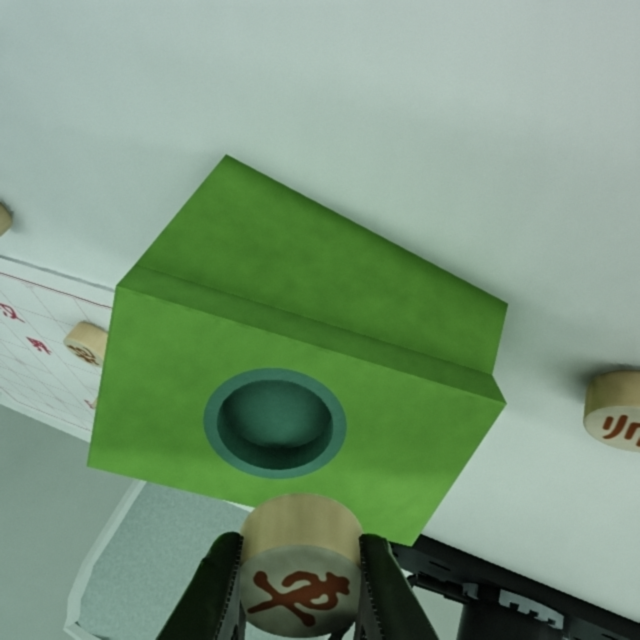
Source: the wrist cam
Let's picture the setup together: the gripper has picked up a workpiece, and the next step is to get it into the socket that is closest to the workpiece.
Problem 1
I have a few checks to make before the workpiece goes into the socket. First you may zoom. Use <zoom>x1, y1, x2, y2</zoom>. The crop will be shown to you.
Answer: <zoom>150, 330, 460, 640</zoom>
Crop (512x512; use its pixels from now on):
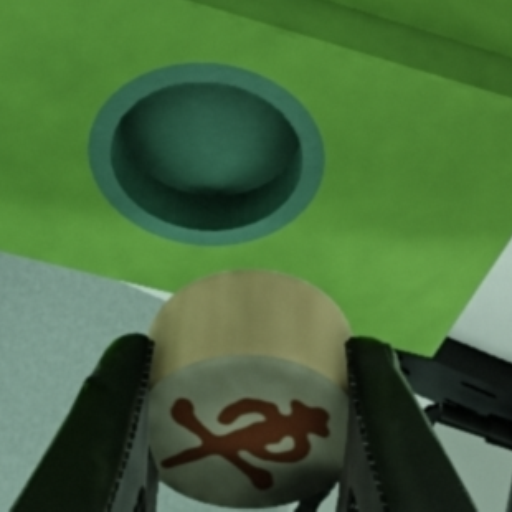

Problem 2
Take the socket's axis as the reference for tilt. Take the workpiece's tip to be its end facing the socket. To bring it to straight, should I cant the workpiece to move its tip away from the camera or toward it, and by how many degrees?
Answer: Tip toward the camera, 4°

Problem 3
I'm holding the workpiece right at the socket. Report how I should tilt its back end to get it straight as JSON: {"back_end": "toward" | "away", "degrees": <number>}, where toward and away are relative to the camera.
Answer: {"back_end": "away", "degrees": 4}

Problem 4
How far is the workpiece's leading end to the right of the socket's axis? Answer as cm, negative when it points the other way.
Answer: 0.8

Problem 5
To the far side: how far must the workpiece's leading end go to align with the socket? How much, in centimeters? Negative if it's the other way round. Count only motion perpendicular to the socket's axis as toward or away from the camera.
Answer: -0.7

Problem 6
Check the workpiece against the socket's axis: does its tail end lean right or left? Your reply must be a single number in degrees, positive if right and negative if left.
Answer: 0
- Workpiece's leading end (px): (250, 342)
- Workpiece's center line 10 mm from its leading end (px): (247, 417)
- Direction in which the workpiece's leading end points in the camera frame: [0.00, -0.42, 0.91]
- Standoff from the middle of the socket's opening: 2.4 cm
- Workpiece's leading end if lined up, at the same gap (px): (187, 299)
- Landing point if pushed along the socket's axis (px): (258, 200)
